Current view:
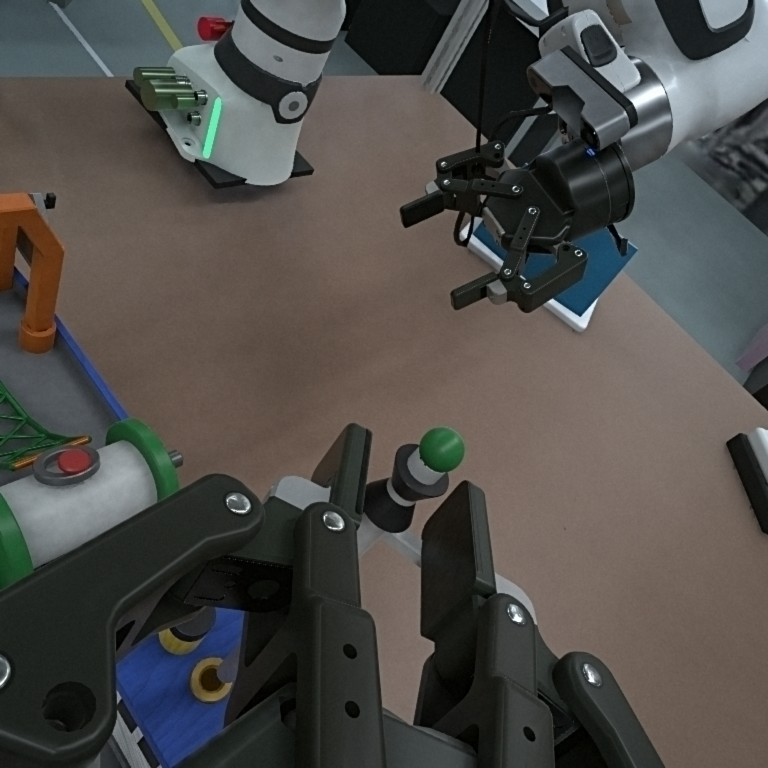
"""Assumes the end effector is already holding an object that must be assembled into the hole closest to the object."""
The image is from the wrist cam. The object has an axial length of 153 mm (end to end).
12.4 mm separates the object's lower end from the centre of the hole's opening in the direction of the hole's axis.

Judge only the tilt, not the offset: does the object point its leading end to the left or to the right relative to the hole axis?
left
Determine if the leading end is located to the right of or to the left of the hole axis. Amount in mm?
1.8 mm right
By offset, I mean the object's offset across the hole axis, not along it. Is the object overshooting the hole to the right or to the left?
right
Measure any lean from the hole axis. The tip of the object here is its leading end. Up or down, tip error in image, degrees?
Down 4°
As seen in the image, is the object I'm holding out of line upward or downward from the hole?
downward
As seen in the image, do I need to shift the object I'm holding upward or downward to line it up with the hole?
upward
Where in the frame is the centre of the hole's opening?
(212, 678)
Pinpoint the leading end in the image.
(225, 673)
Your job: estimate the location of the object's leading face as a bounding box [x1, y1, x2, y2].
[215, 663, 234, 684]
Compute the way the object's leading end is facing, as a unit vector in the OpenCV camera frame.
[-0.50, 0.63, 0.60]
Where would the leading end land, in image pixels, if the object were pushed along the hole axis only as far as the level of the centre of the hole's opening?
(216, 683)
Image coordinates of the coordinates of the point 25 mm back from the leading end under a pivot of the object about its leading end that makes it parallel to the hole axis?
(245, 652)
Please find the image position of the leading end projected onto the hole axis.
(221, 669)
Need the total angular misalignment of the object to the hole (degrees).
5
